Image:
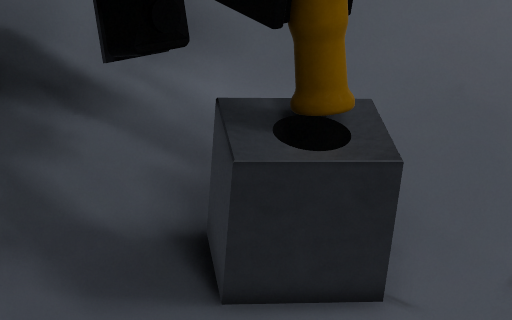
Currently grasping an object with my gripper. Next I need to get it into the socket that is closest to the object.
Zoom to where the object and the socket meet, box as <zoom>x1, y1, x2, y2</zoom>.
<zoom>210, 0, 440, 230</zoom>
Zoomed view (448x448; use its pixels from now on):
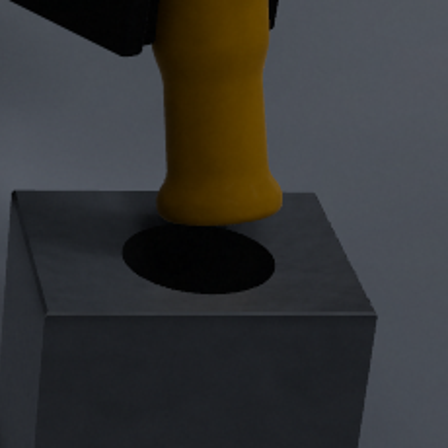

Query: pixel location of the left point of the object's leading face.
(157,217)

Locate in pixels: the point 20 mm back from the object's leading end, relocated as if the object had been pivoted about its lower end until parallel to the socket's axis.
(233,93)

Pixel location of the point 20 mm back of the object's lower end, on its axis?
(212,84)

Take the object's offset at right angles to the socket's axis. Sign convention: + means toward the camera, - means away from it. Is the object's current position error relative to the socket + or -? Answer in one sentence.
The error is -.

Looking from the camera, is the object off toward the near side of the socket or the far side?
Far side

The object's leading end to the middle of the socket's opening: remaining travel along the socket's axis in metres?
0.005 m

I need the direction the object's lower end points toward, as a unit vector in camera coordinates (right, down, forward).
[0.07, 0.97, 0.24]

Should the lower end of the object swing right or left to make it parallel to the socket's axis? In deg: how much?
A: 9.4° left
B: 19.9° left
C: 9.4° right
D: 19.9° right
A

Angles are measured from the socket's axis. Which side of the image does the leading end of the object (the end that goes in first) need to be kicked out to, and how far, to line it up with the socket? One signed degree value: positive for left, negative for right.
9.4°

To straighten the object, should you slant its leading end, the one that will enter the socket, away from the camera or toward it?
away

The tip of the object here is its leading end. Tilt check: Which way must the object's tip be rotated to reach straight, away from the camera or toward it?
The tip must be rotated 13.4° away from the camera.

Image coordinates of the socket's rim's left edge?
(122,249)

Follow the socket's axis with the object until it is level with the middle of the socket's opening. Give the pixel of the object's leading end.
(216,242)

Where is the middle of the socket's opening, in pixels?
(198,258)

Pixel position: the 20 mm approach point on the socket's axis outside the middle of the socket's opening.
(211,137)

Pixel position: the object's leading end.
(220,214)
